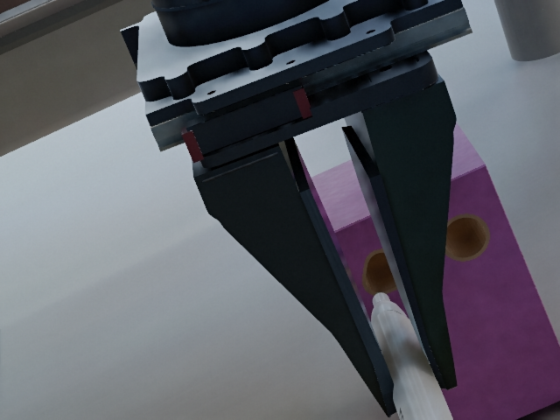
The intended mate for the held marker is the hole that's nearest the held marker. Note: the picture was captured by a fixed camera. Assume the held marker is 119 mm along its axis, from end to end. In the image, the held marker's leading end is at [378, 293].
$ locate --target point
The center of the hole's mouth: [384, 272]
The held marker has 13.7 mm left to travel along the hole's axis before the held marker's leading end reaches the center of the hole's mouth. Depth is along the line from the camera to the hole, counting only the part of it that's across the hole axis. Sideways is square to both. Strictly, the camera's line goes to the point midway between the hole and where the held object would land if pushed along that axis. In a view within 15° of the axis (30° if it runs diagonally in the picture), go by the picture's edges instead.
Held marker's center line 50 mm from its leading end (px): [407, 370]
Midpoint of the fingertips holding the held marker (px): [410, 379]
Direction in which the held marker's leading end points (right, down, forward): [-0.09, -0.35, 0.93]
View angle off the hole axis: 25 degrees
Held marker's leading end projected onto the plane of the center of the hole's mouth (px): [371, 275]
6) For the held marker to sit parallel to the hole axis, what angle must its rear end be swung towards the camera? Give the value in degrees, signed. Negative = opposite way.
0
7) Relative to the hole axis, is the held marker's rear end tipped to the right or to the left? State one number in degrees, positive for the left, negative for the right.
0
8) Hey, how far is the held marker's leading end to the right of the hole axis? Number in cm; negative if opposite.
-0.4
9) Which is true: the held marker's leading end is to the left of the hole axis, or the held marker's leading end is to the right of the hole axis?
Left
